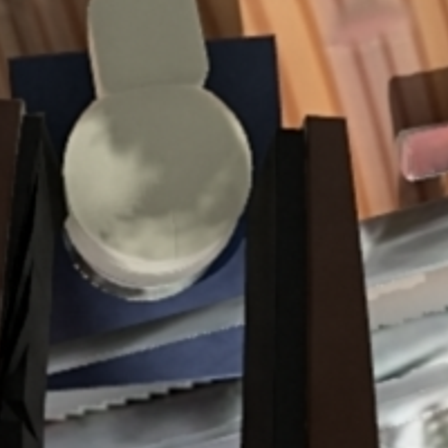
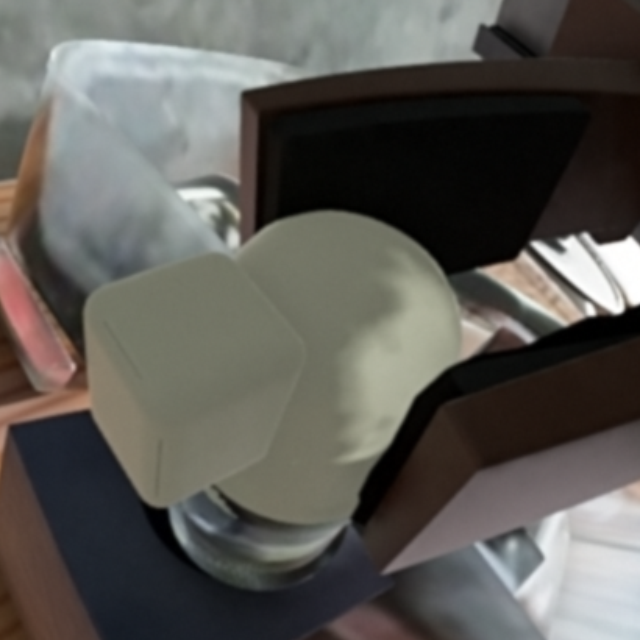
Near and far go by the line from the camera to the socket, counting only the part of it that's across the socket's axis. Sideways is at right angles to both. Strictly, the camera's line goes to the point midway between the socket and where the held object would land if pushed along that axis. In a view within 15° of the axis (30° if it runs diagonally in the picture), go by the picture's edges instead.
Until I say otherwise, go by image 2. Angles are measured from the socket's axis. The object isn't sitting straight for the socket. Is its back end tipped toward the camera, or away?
Toward
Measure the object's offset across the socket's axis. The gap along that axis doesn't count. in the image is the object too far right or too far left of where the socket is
too far right
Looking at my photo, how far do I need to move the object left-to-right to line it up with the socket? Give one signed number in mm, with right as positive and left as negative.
-4 mm
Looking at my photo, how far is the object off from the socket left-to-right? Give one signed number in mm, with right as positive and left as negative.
+4 mm
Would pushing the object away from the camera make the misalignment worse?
No
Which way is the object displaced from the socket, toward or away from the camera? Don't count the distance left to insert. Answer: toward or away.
toward
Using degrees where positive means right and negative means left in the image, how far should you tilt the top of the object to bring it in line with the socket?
10°
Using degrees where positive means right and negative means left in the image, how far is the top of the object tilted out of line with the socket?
-10°
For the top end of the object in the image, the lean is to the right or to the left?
left
